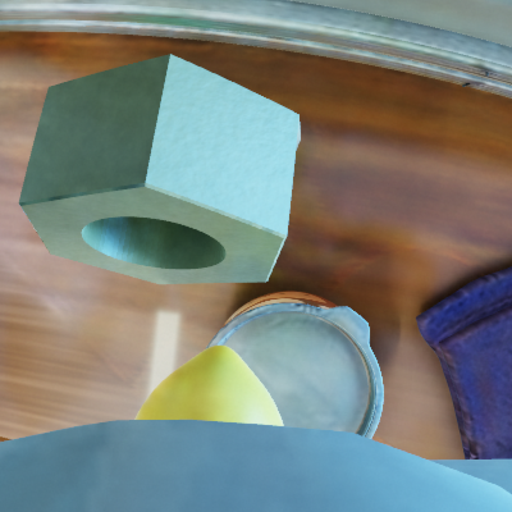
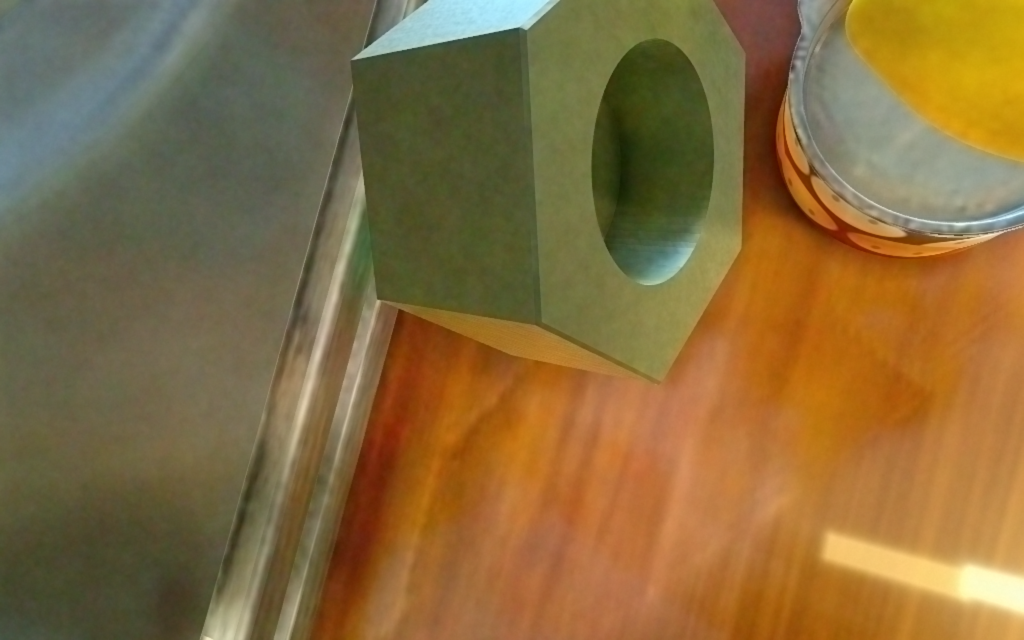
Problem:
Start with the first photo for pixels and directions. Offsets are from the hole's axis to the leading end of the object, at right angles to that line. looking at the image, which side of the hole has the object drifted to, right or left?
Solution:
right
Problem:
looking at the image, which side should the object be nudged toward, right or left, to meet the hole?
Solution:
left
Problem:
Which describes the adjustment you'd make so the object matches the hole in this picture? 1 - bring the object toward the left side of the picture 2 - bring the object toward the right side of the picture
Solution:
1
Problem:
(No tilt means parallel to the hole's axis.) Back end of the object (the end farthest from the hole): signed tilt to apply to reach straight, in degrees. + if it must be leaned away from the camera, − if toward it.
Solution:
-2°
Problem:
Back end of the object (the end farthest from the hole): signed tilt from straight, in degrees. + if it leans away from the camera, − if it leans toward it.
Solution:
2°
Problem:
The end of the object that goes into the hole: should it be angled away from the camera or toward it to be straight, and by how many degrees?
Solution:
Away from the camera, 2°
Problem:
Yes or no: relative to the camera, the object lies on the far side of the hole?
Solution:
No
